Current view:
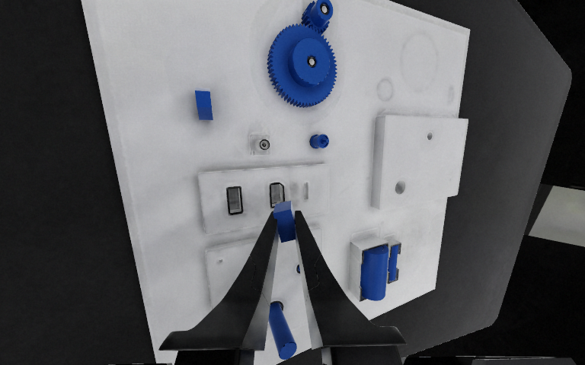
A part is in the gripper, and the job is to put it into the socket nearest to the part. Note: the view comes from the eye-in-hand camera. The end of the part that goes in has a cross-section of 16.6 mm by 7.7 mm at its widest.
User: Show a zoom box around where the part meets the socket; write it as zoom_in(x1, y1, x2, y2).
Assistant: zoom_in(260, 160, 360, 260)
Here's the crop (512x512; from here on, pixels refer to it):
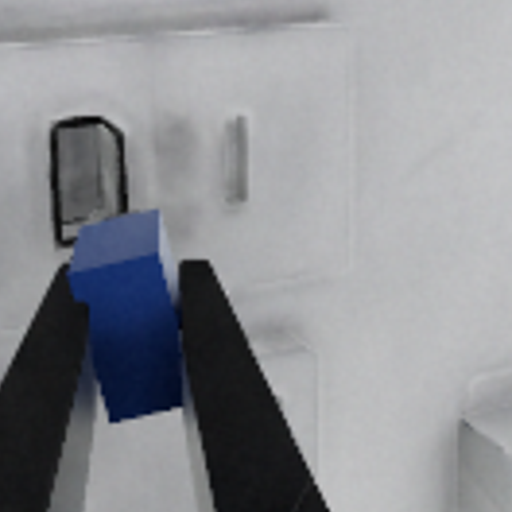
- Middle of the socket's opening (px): [89, 181]
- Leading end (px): [139, 262]
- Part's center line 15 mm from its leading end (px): [136, 302]
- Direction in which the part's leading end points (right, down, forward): [0.00, -0.21, 0.98]
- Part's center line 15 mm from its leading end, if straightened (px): [177, 296]
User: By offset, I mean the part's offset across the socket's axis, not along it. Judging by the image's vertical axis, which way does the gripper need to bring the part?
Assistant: Up
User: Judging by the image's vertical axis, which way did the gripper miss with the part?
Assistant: Down
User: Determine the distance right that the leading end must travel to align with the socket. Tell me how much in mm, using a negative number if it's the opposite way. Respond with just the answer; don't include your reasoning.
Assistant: 0.6
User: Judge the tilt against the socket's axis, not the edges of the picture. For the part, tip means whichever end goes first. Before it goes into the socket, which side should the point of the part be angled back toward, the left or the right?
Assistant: It should be angled back toward the left.
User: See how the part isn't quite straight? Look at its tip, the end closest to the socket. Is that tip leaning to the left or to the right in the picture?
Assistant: Right
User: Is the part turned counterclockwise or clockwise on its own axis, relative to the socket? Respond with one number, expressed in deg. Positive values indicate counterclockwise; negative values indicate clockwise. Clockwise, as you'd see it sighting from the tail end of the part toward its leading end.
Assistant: 12.6
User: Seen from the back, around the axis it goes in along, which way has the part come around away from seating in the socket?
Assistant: Counterclockwise
